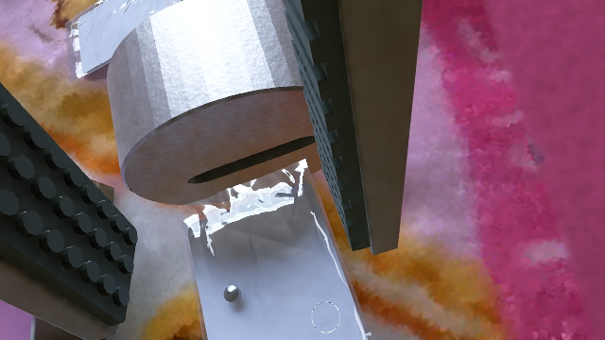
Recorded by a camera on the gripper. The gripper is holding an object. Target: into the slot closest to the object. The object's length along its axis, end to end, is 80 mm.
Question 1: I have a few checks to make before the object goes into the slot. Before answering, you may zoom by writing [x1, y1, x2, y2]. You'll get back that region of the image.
[120, 60, 400, 340]
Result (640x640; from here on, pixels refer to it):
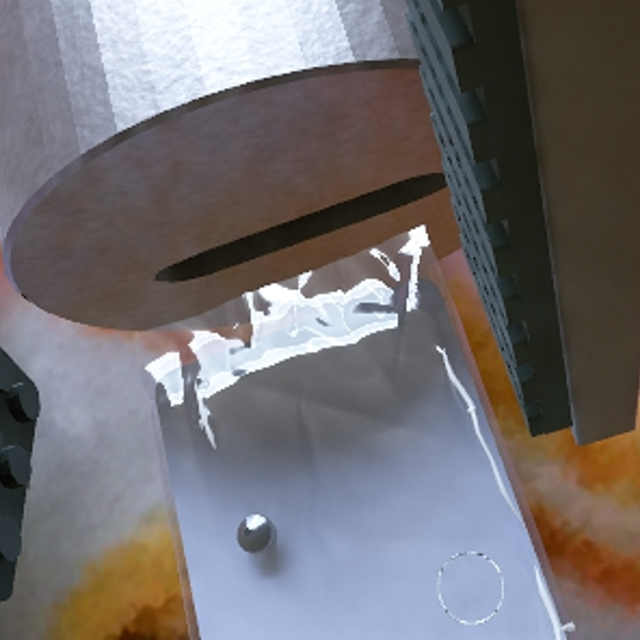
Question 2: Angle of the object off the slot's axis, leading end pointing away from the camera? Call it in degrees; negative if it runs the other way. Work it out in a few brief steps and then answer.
If it were straight, the object would be seen about 70° from end-on
It's seen about 64° from end-on
Its back end leans 70 - 64 = 6° toward the camera, so its leading end points away from the camera
=> 6
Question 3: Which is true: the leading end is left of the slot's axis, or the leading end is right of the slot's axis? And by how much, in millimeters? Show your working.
Leading end at [278, 279], slot at [303, 229]
Gap along the axis ≈ 5.4 mm
Pushed straight in, it lands at [267, 239]
Its miss has a component of 38.3 px left
Scale that way ≈ 8.16 px/mm
Offset = 38.3 / 8.16 = 4.7 mm
=> left, 4.7 mm
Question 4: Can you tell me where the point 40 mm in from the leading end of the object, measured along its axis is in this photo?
[369, 623]
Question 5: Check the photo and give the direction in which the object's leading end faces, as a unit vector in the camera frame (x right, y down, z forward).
[-0.30, -0.86, 0.42]
